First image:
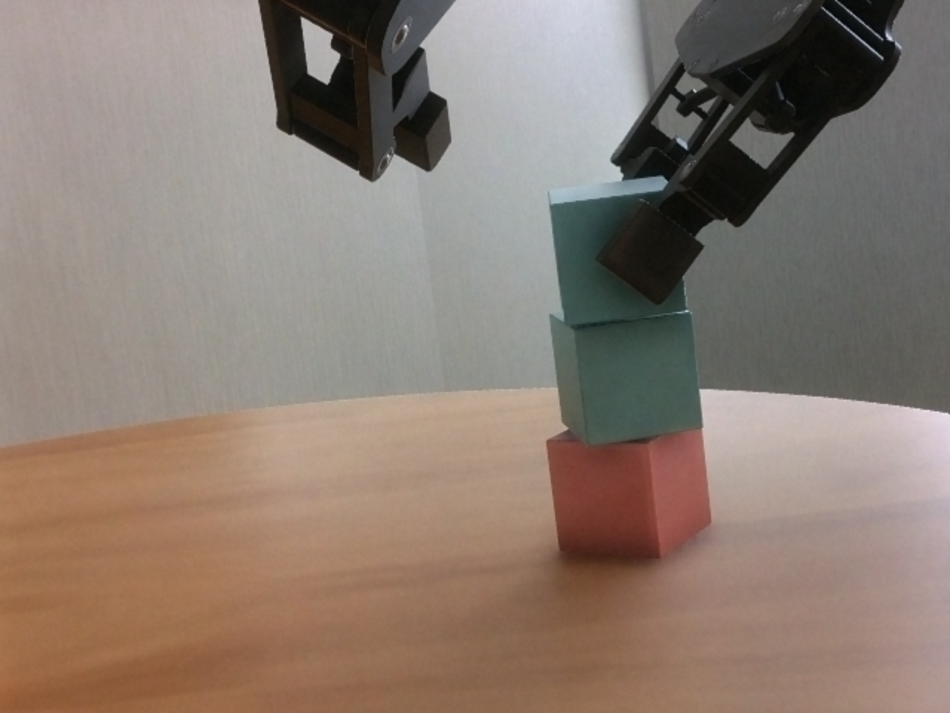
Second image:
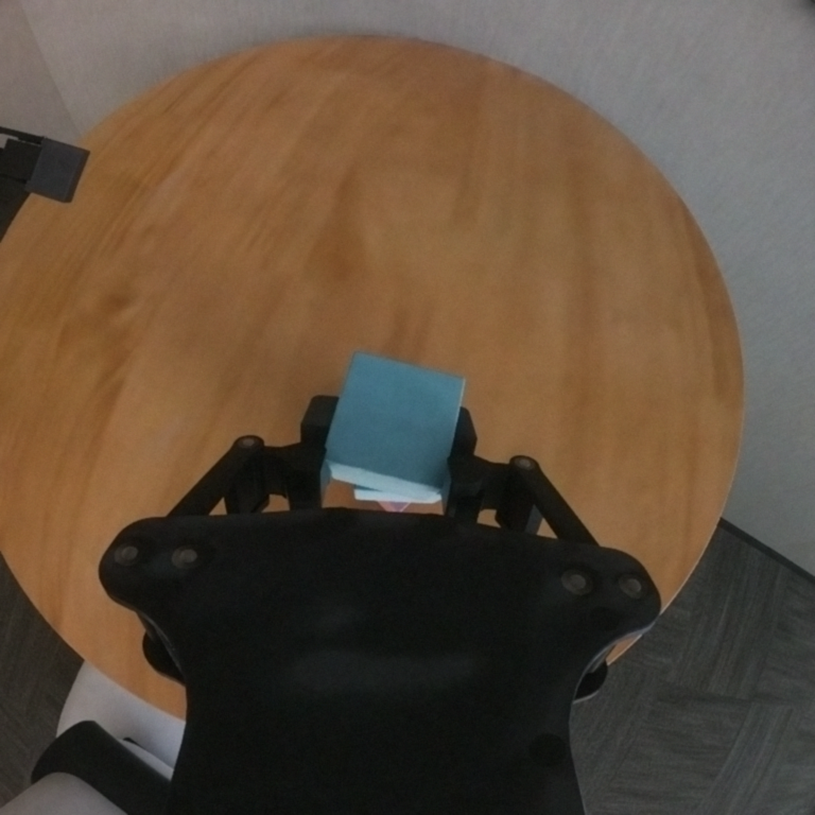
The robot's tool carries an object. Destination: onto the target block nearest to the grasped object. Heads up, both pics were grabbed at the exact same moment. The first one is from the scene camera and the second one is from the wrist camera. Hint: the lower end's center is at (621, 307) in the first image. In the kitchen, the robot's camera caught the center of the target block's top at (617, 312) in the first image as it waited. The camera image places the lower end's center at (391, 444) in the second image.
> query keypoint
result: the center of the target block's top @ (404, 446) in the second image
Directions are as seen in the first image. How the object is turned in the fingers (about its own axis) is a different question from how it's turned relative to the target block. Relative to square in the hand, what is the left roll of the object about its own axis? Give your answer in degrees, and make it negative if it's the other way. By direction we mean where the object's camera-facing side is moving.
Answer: 10.0
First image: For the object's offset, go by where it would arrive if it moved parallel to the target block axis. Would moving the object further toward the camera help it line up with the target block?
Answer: No
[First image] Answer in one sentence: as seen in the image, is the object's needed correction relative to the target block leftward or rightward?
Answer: Its needed correction is leftward.
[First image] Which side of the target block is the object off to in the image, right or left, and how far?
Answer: Right, 1.1 mm
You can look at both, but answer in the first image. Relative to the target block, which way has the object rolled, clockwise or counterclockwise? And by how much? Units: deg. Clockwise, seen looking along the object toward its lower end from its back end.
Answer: clockwise, 11.1°
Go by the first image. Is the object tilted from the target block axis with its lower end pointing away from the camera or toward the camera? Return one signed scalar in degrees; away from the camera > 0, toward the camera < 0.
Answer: 1.9
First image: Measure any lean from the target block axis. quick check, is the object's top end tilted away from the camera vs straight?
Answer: no
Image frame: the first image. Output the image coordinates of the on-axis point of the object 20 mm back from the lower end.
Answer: (613, 229)
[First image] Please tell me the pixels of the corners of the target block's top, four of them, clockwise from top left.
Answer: (547, 313), (658, 296), (692, 310), (573, 329)
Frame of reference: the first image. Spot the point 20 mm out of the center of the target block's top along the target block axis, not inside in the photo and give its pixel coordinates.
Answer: (609, 234)
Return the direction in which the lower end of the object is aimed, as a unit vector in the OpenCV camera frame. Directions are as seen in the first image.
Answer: [0.13, 0.97, 0.21]
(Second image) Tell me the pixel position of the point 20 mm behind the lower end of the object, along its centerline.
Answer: (394, 427)
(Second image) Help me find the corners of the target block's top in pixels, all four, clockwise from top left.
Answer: (360, 398), (451, 404), (449, 495), (353, 490)
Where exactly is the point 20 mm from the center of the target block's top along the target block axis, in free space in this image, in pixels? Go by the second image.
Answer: (411, 430)
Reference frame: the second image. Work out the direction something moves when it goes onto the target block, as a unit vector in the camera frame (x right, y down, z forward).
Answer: [-0.11, 0.31, 0.95]
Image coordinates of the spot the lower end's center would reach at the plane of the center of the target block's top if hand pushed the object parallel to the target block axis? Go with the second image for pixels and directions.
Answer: (390, 445)
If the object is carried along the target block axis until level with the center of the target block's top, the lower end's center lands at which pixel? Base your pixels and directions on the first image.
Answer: (622, 314)
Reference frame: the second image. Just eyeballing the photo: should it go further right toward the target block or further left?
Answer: It should go further right.
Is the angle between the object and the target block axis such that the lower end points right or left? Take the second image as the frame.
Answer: right
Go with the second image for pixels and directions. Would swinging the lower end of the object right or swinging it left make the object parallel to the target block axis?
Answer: left
